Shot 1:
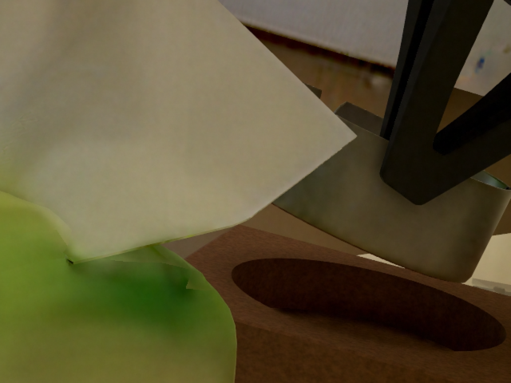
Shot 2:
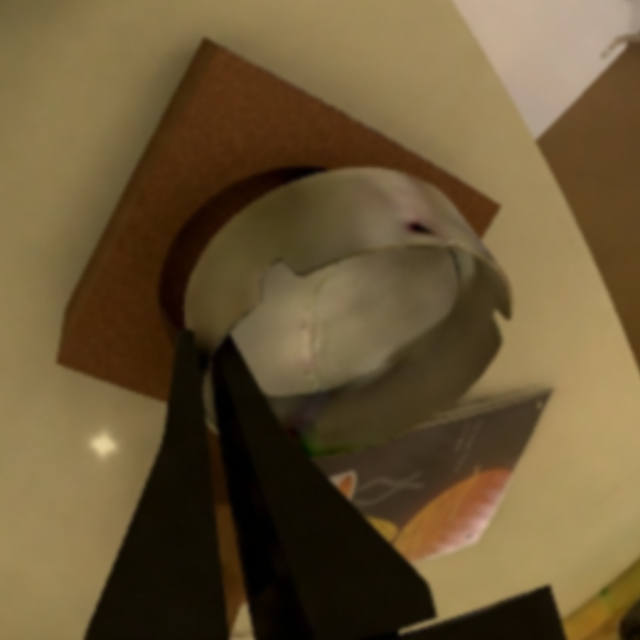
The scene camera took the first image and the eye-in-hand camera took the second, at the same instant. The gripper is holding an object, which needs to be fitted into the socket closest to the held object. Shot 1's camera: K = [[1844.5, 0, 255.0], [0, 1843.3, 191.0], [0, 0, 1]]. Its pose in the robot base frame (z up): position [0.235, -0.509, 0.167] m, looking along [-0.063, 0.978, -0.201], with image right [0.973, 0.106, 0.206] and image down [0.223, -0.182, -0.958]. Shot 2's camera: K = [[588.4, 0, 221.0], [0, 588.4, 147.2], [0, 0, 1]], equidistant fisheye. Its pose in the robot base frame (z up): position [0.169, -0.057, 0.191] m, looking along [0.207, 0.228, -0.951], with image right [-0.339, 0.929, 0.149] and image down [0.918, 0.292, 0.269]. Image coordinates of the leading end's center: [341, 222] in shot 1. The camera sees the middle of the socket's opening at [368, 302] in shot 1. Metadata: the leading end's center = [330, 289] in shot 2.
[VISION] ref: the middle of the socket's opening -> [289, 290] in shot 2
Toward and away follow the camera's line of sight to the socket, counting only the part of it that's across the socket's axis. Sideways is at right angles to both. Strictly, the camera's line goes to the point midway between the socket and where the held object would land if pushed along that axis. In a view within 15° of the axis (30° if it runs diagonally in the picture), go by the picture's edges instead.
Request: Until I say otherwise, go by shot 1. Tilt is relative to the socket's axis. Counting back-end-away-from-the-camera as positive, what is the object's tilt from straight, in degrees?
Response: 5 degrees

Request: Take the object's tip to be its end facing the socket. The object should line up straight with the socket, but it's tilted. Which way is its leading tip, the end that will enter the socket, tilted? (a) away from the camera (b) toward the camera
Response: b

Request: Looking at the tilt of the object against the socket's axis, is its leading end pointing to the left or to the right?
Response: Left

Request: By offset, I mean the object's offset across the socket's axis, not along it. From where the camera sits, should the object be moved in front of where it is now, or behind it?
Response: in front

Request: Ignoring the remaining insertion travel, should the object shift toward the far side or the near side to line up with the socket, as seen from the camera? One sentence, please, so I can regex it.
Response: It should shift toward the near side.

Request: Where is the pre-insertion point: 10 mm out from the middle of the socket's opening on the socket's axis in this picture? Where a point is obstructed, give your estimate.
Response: [376, 269]

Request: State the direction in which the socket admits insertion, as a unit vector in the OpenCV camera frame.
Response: [-0.21, 0.96, 0.20]

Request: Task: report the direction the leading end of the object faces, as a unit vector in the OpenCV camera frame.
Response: [-0.43, 0.89, 0.13]

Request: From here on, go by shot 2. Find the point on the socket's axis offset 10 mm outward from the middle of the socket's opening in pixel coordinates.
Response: [297, 306]

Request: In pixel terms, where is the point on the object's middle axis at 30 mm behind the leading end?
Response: [364, 371]

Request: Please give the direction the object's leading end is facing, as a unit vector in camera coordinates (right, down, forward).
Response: [-0.15, -0.49, 0.86]

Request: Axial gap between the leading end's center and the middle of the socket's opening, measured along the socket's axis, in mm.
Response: 21.3 mm

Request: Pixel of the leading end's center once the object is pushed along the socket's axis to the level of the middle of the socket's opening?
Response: [309, 256]

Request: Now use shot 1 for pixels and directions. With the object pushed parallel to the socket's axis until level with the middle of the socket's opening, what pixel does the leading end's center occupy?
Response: [325, 290]
